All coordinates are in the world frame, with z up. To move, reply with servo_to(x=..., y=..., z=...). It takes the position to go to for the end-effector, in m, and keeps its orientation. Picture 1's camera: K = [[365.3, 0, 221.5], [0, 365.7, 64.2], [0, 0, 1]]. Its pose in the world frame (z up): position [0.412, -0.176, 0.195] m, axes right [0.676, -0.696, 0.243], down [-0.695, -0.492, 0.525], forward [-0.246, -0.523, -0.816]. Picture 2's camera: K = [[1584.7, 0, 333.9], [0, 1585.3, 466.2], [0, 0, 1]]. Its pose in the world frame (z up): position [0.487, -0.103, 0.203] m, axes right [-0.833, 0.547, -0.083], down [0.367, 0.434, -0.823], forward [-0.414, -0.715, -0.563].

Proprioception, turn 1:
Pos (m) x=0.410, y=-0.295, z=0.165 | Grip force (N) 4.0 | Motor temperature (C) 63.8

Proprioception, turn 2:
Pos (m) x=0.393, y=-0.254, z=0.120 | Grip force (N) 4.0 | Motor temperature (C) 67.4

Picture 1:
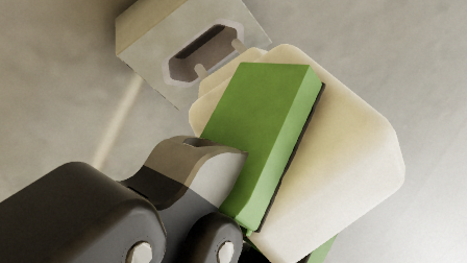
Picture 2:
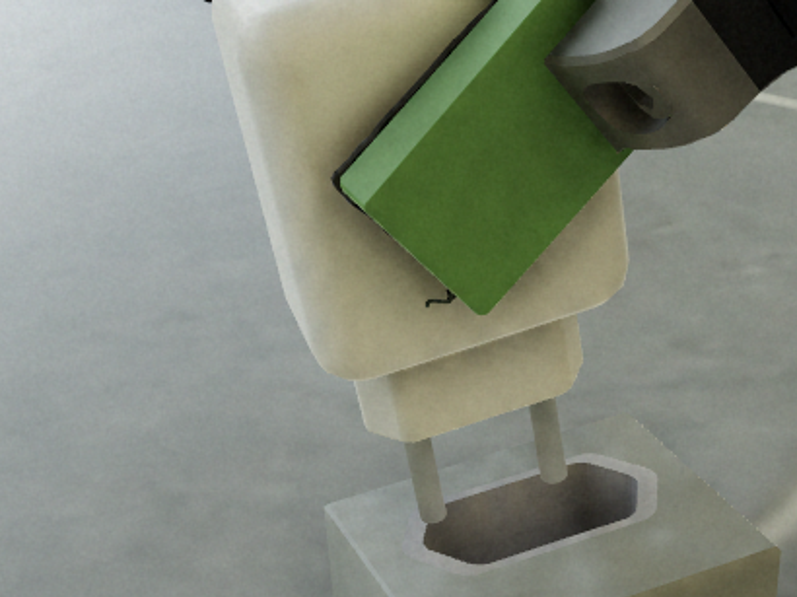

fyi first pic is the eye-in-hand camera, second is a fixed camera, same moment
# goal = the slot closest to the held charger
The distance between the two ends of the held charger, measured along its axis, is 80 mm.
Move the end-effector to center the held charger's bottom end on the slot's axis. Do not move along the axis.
servo_to(x=0.389, y=-0.250, z=0.120)
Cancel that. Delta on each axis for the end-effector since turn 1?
x=-0.017, y=0.041, z=-0.045
